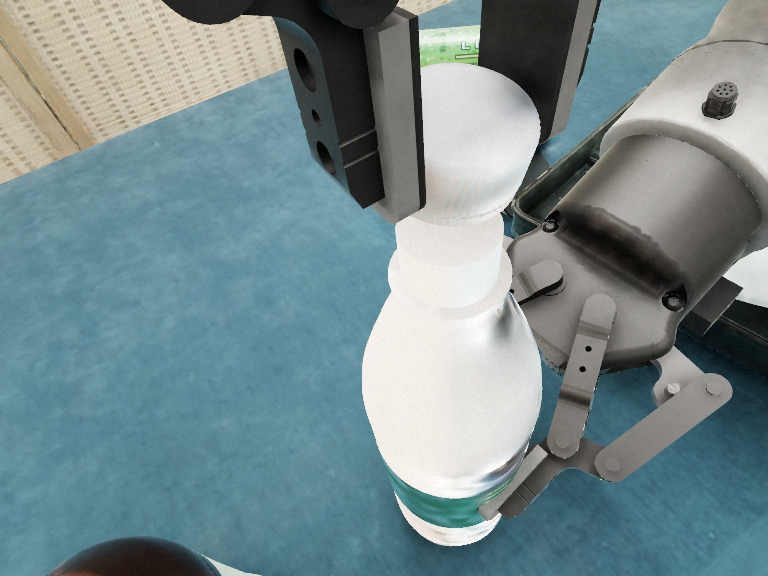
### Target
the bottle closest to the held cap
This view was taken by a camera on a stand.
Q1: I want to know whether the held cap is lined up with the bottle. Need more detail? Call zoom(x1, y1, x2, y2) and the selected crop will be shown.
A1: zoom(330, 40, 580, 290)
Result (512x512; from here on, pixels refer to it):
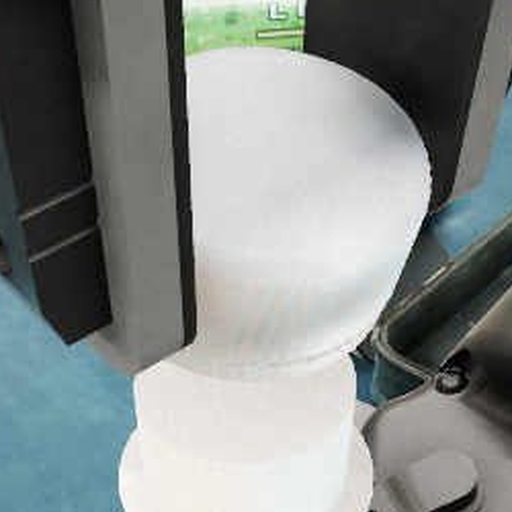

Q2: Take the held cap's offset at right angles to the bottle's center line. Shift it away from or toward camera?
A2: Toward

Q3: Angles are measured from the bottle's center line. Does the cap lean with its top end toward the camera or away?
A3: toward

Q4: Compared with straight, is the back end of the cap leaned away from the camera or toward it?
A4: Toward the camera

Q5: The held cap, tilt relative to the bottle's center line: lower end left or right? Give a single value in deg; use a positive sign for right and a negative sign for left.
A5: -8

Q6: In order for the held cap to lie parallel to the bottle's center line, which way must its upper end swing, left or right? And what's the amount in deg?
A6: left, 8°

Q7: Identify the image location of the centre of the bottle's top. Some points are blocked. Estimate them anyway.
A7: (243, 379)

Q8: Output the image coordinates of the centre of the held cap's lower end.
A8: (241, 269)

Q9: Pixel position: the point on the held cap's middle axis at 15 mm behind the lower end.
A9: (262, 162)

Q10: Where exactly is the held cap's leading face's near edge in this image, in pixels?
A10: (238, 384)

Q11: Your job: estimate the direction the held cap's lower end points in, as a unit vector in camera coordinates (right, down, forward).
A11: [-0.02, 0.49, 0.87]

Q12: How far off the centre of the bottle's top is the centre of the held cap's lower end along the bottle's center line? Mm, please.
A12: 9 mm

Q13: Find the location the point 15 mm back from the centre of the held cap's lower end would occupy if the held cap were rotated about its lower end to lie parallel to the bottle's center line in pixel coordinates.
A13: (241, 149)

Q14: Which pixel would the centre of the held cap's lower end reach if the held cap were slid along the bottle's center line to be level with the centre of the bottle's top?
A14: (241, 327)

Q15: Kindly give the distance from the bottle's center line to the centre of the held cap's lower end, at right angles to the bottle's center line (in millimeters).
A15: 9 mm
